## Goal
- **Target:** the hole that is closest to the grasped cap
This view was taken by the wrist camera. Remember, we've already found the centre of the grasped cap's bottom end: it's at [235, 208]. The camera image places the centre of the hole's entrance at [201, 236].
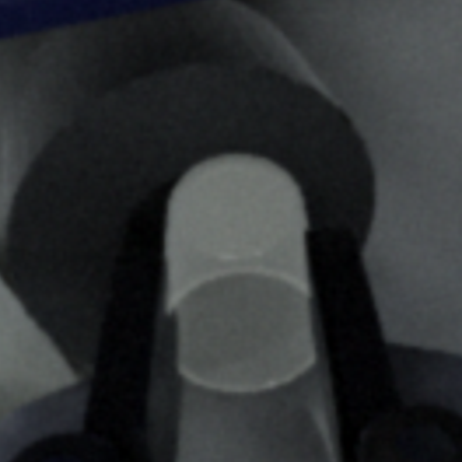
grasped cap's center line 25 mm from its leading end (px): [242, 313]
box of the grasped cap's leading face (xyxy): [168, 151, 302, 260]
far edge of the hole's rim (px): [224, 291]
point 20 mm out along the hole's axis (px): [228, 311]
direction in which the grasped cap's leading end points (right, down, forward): [-0.04, -0.51, 0.86]
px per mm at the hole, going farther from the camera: 4.4
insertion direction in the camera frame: [-0.25, -0.48, 0.84]
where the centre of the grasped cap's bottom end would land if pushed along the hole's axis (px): [227, 190]
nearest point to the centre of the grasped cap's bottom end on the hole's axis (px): [207, 255]
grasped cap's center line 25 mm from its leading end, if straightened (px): [279, 306]

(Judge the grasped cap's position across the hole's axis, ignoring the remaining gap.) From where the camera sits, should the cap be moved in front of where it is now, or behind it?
behind

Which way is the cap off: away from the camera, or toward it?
toward

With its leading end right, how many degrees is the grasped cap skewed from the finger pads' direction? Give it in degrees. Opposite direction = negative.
0

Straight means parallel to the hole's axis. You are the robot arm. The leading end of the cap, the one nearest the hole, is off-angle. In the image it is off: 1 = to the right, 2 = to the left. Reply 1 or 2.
1
